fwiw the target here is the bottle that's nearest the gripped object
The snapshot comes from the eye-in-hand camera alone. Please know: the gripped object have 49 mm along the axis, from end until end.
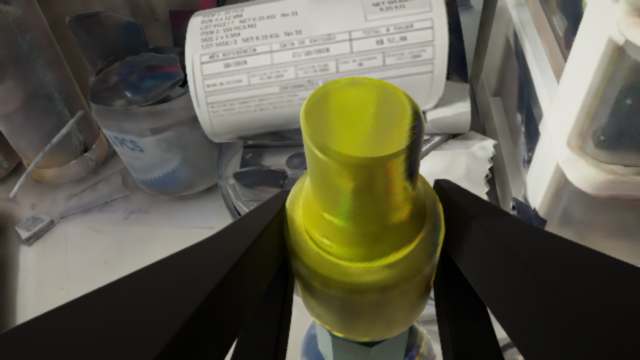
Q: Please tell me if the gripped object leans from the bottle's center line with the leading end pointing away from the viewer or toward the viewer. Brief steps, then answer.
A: If it were straight, the gripped object would be seen about 33° from end-on
It's seen about 26° from end-on
Its back end leans 33 - 26 = 7° toward the viewer, so its leading end points away from the viewer
Final answer: away
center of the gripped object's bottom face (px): (362, 275)
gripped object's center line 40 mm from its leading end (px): (361, 156)
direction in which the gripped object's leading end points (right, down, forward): [0.07, 0.59, 0.80]
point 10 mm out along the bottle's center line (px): (363, 276)
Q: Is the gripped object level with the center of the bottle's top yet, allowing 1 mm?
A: no
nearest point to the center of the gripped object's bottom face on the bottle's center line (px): (363, 267)
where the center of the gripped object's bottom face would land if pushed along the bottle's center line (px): (362, 308)
